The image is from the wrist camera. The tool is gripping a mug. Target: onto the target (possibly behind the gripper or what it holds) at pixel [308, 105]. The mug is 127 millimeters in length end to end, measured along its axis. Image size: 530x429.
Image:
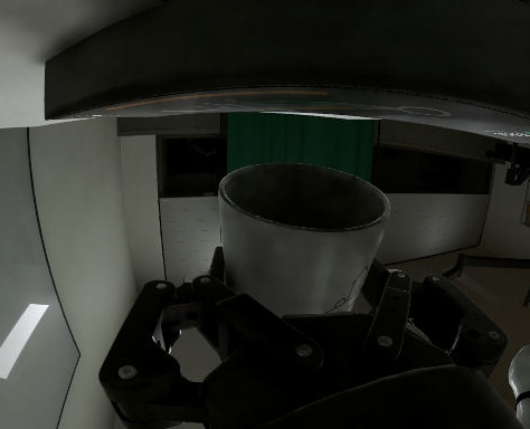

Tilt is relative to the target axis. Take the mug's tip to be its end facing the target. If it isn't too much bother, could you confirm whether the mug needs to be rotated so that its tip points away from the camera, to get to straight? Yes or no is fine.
Yes
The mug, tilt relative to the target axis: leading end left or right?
Right
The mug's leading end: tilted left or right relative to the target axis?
Right
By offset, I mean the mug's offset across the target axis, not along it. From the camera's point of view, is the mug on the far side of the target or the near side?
The far side
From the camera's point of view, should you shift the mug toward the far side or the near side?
The near side
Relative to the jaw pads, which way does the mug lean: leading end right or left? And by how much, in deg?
Right, 0.4 degrees
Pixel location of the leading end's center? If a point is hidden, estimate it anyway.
(306, 186)
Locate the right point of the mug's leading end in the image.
(388, 198)
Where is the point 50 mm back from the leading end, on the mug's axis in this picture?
(294, 268)
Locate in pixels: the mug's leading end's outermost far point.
(308, 163)
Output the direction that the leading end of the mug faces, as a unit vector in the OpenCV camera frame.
[0.02, -0.89, -0.46]
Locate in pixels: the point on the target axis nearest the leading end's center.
(304, 193)
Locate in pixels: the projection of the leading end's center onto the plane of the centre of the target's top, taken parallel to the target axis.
(309, 108)
